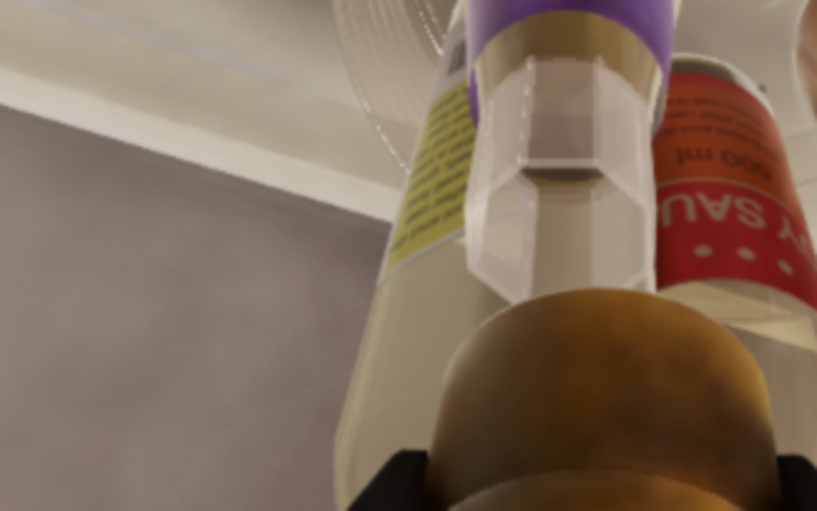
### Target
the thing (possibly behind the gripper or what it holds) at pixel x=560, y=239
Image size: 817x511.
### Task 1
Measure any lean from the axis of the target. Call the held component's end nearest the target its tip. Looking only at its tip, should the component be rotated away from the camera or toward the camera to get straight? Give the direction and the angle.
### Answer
Away from the camera, 5.1°
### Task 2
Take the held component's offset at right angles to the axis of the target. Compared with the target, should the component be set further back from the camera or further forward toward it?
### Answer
Further back
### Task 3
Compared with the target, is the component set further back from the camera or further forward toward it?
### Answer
Further forward
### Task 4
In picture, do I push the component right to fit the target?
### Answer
No
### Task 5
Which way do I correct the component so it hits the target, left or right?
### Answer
left
